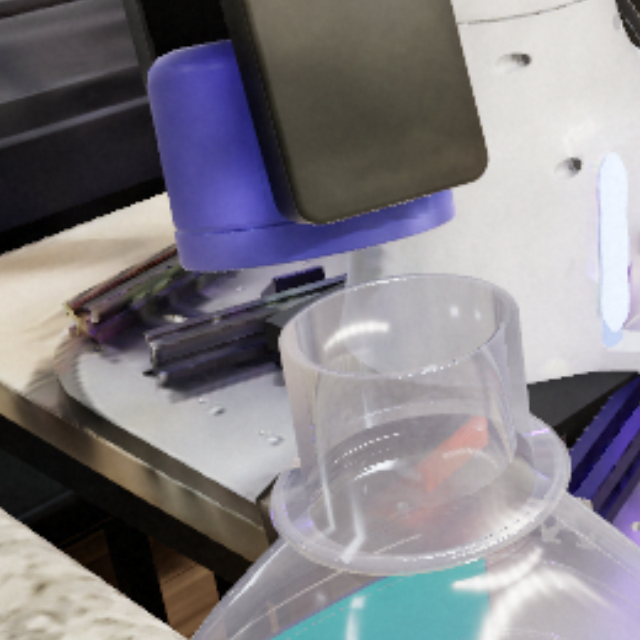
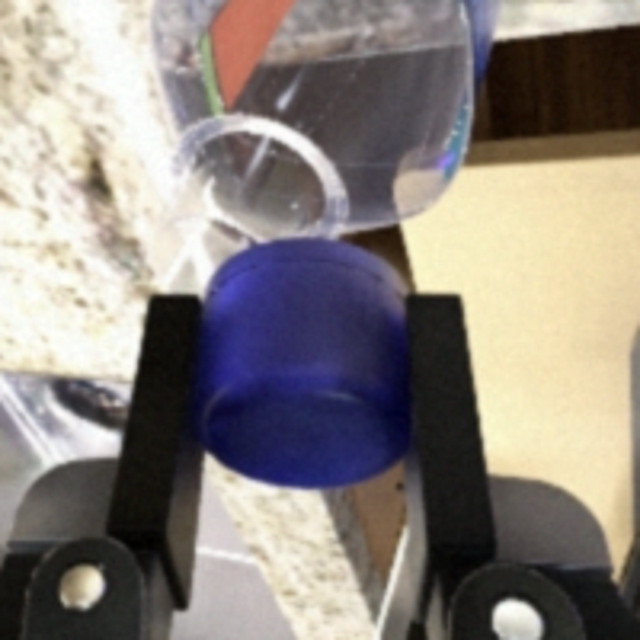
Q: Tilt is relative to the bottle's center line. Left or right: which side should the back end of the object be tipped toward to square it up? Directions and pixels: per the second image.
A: Left

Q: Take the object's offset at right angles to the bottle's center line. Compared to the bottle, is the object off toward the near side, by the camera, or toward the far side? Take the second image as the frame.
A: Toward the near side, 6.3 mm.

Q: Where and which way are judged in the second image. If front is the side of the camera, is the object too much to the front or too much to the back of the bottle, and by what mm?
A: Too much to the front, 6.3 mm.

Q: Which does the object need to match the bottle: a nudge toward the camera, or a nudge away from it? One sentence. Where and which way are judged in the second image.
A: It needs a nudge away from the camera.

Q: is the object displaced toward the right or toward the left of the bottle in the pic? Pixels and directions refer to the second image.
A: toward the right

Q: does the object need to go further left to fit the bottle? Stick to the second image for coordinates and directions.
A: yes
